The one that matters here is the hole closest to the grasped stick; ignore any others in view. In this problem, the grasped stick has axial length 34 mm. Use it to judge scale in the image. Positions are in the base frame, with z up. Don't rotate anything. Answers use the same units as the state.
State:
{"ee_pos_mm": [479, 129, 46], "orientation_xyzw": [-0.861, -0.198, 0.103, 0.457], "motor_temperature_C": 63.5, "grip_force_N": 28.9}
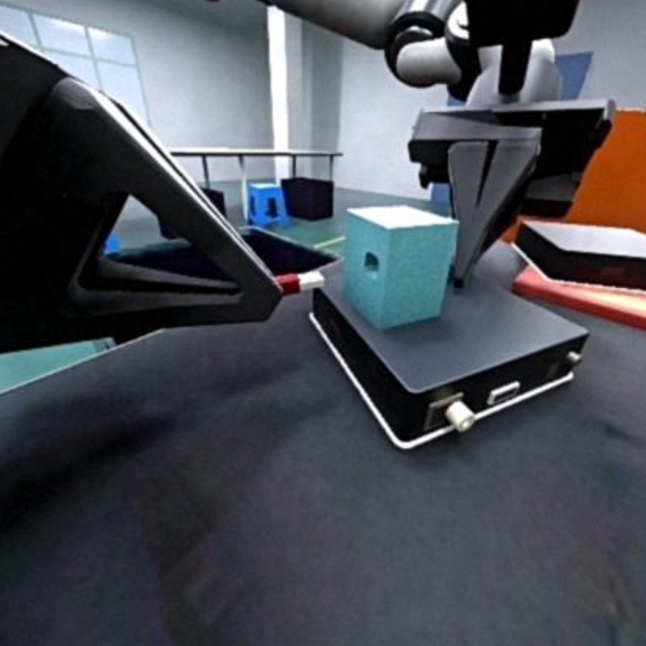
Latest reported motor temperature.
63.5 C

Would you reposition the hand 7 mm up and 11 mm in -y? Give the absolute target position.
[479, 118, 53]
